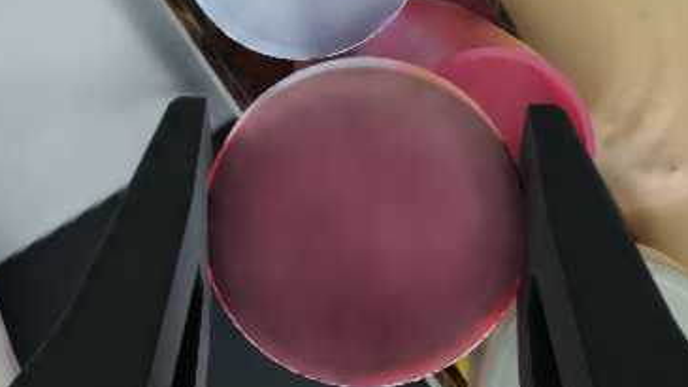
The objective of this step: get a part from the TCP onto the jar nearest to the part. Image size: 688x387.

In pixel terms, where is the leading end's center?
[364, 211]
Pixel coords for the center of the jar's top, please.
[485, 161]
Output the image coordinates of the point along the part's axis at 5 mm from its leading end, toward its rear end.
[364, 221]
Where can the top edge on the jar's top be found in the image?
[488, 46]
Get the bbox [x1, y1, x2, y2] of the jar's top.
[371, 48, 594, 273]
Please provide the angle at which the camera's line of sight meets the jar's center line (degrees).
24 degrees
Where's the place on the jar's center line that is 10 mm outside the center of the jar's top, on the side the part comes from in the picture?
[515, 188]
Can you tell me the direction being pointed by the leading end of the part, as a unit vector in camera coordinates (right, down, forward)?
[0.05, -0.09, 0.99]
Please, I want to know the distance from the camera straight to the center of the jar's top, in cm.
18.2 cm
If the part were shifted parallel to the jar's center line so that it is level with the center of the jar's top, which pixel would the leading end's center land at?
[333, 175]
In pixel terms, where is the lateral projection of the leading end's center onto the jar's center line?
[525, 196]
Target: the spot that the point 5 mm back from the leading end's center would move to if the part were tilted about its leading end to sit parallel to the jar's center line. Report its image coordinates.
[376, 227]
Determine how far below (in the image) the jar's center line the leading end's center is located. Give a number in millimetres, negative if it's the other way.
1
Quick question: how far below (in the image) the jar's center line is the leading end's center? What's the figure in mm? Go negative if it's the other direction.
1
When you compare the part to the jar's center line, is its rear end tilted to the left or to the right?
Left
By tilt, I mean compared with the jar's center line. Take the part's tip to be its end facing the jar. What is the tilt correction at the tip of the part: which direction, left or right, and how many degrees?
Left, 14°
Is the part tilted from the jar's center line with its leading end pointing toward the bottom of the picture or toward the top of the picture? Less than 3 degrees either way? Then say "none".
Down
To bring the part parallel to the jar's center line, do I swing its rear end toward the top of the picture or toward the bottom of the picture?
Down
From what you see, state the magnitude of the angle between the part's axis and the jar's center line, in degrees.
15 degrees
